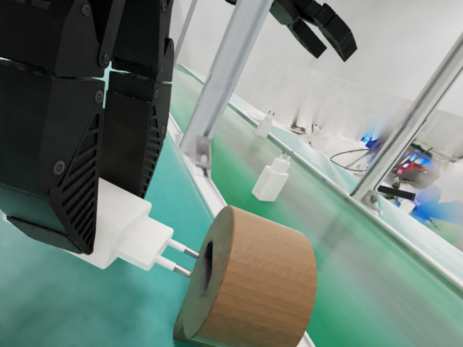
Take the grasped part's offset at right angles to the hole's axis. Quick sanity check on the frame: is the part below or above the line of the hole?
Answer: Below
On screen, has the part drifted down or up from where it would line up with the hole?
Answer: Down
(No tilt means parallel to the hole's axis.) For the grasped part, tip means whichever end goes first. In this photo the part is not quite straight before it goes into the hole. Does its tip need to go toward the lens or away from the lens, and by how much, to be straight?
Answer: Away from the lens, 9.6°
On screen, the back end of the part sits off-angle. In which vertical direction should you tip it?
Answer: Down
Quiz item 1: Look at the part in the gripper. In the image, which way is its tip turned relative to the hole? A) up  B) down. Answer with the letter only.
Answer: B
